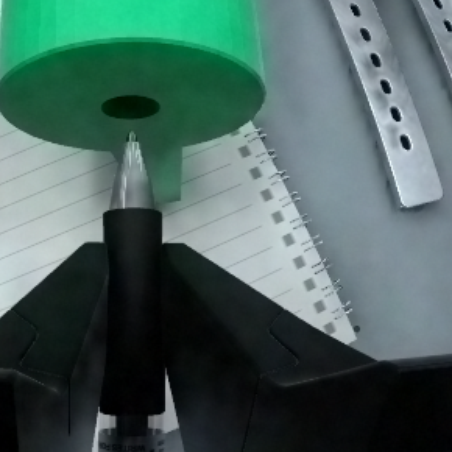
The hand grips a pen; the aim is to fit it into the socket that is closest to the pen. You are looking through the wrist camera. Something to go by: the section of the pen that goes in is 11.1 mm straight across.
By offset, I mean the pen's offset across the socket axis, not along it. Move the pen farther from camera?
Yes
